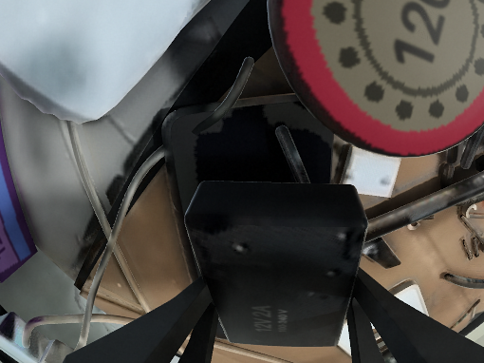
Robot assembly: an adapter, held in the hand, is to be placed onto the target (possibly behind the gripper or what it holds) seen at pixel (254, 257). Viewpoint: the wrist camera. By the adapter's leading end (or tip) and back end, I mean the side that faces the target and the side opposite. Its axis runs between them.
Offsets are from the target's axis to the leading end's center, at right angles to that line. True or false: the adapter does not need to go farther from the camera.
False

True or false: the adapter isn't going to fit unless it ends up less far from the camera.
False

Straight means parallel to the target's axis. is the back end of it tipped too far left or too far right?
left

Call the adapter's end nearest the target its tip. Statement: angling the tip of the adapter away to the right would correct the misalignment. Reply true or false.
false

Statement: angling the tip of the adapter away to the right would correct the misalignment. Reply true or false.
false

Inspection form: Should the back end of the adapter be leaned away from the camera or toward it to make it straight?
The back end should be leaned 10° toward the camera.

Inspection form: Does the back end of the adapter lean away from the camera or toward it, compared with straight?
The back end leans 10° away from the camera.

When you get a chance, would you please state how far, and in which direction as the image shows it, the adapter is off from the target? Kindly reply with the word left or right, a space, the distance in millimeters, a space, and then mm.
right 14 mm

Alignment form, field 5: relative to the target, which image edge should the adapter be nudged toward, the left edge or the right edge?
Left edge
